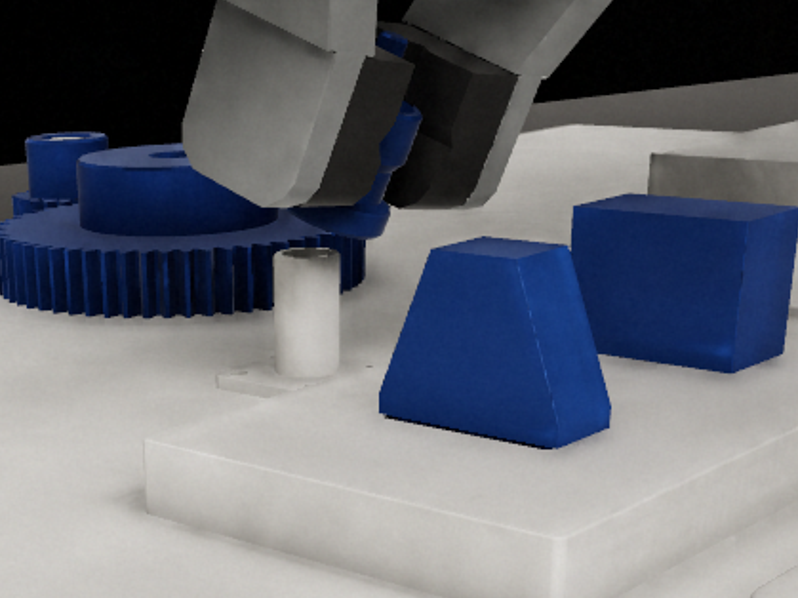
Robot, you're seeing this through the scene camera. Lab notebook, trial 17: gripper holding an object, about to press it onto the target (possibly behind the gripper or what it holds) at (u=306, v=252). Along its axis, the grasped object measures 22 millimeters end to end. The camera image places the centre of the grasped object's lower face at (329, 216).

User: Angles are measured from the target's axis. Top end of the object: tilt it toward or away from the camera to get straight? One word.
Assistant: away

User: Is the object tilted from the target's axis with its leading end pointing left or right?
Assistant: left

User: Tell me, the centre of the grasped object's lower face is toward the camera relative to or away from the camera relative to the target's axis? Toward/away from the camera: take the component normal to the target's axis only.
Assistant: toward

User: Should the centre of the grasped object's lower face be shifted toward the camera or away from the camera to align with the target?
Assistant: away

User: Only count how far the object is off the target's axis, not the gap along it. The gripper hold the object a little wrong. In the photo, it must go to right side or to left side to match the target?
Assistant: Left side

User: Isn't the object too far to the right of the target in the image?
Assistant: Yes
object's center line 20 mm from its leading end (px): (389, 49)
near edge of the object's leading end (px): (327, 232)
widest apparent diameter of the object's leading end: 113 px
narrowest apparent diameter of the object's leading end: 30 px
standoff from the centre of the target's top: 4.9 mm
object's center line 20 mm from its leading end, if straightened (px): (329, 37)
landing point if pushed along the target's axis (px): (329, 258)
